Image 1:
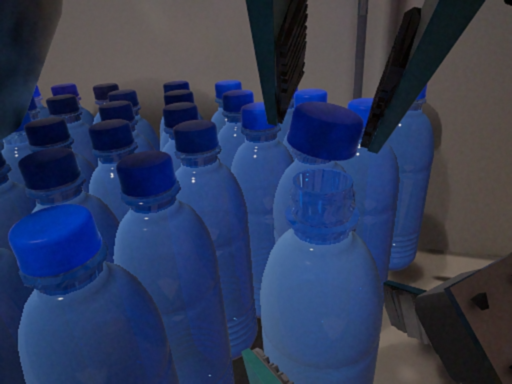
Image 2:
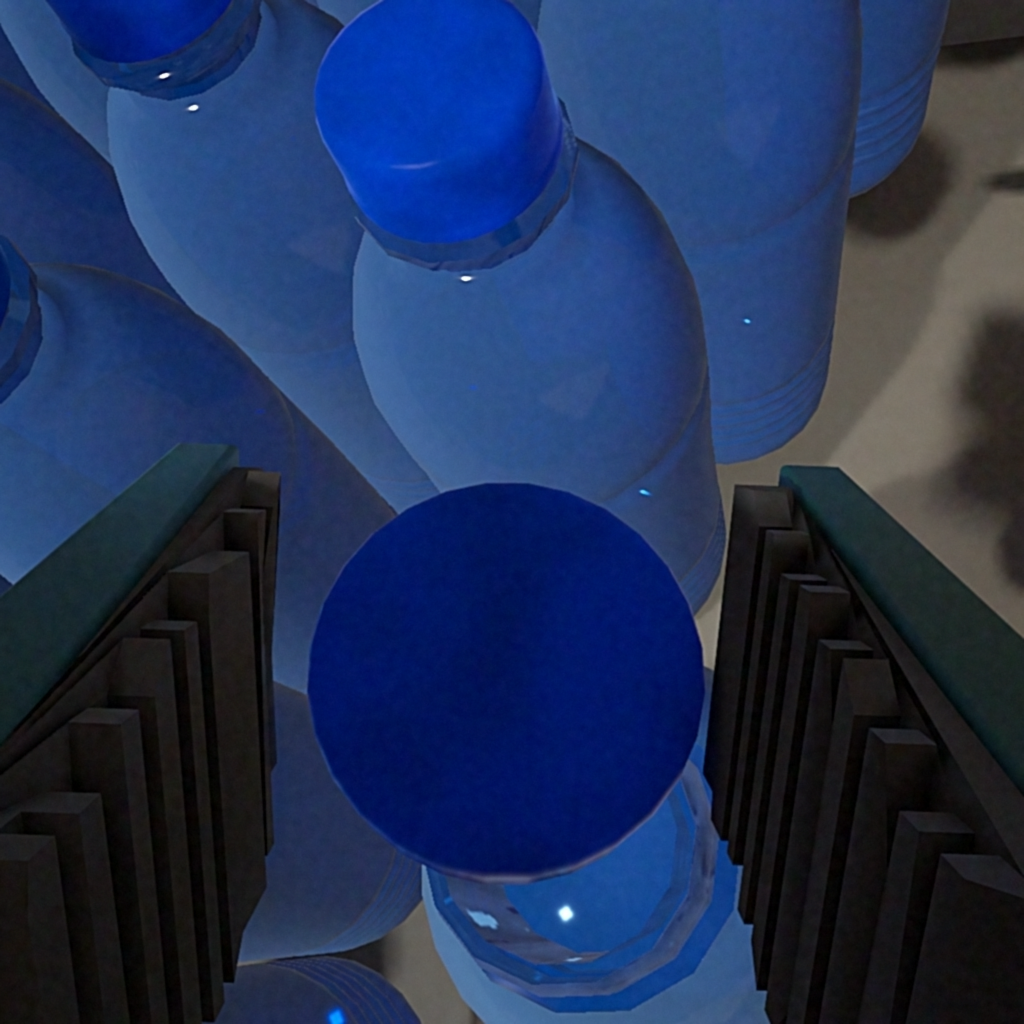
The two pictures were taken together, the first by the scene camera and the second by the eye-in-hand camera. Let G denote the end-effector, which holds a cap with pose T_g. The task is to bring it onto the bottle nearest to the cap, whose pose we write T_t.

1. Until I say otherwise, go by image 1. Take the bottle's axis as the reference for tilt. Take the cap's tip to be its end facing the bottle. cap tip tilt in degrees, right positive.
-13
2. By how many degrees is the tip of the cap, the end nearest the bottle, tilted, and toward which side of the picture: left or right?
13° to the left
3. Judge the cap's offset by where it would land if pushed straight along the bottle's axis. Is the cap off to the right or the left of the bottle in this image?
The left
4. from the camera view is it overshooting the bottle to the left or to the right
to the left
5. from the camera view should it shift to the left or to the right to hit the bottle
to the right
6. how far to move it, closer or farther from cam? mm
closer, 10.4 mm
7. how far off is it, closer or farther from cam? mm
farther, 10.4 mm
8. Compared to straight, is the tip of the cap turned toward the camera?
No
